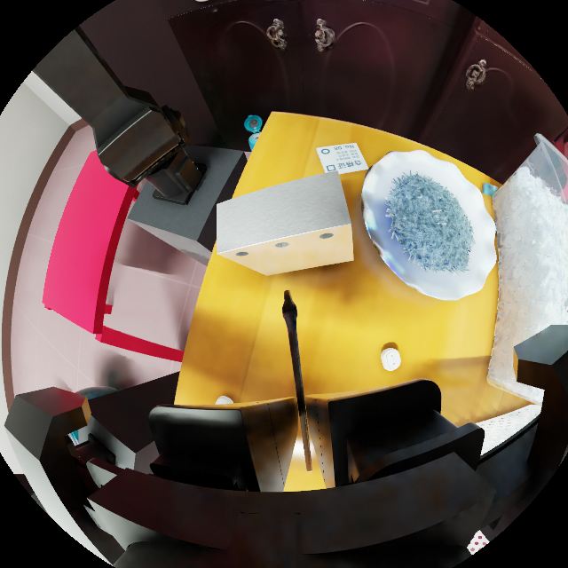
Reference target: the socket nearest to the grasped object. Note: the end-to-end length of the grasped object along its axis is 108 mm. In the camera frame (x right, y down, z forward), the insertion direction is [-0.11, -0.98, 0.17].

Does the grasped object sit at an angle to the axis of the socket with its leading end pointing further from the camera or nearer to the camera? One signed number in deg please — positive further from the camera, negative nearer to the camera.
+18
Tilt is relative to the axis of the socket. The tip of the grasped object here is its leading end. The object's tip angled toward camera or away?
away
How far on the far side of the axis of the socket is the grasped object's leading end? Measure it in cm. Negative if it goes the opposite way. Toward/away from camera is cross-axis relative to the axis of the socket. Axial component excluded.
-0.2
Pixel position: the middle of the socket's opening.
(282, 244)
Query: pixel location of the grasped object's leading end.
(287, 291)
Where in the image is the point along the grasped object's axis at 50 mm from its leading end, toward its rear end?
(297, 372)
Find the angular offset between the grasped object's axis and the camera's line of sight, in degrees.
64°
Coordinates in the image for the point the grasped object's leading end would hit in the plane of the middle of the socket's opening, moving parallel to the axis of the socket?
(281, 243)
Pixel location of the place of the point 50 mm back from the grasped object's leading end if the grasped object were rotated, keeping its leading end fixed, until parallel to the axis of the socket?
(296, 371)
